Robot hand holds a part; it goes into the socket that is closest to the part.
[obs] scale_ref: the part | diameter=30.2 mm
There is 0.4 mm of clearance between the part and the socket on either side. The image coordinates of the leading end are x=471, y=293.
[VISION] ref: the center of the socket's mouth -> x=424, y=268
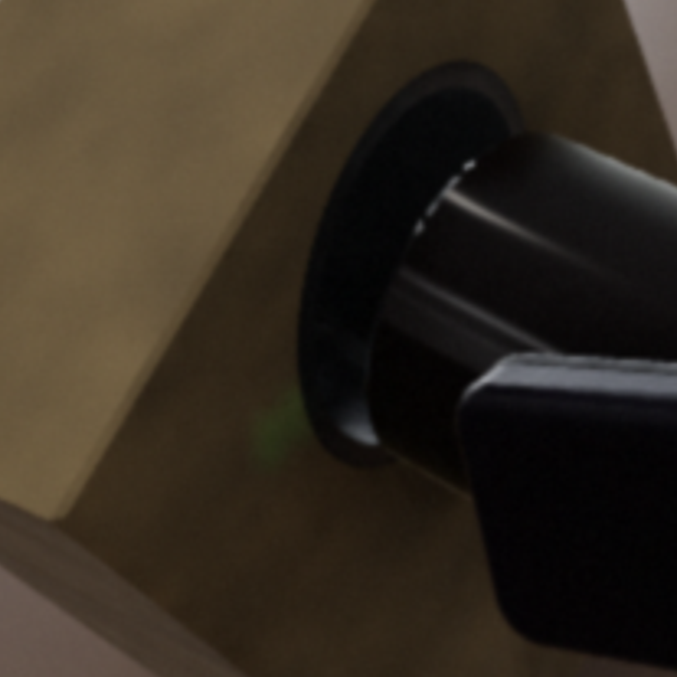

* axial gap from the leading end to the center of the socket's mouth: 3.3 mm
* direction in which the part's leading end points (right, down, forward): [-0.79, -0.40, 0.46]
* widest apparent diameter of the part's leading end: 358 px
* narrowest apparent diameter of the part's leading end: 158 px
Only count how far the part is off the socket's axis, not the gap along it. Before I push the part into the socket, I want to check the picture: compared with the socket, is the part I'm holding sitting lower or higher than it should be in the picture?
lower
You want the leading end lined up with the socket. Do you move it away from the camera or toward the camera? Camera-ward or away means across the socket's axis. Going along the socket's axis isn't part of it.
toward
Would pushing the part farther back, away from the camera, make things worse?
Yes
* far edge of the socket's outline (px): x=502, y=293
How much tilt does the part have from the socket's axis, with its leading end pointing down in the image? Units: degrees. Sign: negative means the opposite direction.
-8.1
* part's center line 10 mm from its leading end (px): x=568, y=342
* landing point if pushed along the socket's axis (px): x=438, y=283
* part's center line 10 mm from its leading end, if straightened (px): x=574, y=326
